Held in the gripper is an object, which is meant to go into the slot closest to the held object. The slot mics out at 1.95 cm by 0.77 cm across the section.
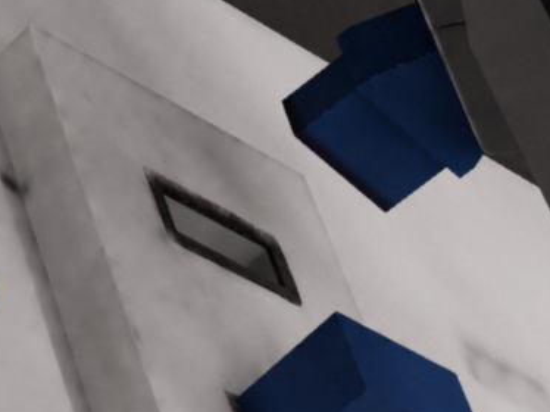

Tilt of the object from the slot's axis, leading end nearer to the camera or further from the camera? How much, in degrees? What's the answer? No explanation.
nearer, 5°
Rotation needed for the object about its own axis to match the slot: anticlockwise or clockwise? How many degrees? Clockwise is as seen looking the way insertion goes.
anticlockwise, 5°
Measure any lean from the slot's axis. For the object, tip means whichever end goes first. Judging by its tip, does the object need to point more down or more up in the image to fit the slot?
down
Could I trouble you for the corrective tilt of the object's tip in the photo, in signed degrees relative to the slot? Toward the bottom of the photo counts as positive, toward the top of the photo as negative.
+5°
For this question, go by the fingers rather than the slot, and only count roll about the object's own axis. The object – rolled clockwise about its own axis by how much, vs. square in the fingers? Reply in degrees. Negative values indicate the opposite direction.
6
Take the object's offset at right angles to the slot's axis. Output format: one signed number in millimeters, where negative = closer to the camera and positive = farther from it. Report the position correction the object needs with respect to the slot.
-1
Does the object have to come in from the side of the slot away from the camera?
Yes
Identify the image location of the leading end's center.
(333, 157)
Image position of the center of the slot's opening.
(224, 238)
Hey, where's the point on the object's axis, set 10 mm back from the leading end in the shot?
(399, 107)
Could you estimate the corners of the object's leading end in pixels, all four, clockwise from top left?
(281, 100), (372, 178), (386, 213), (294, 136)
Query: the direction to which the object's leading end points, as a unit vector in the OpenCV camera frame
[-0.76, 0.59, 0.29]
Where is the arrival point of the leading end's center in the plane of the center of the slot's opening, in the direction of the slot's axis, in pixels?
(236, 245)
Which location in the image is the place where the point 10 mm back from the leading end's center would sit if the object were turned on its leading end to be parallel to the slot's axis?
(393, 104)
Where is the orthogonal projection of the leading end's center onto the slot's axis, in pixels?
(321, 150)
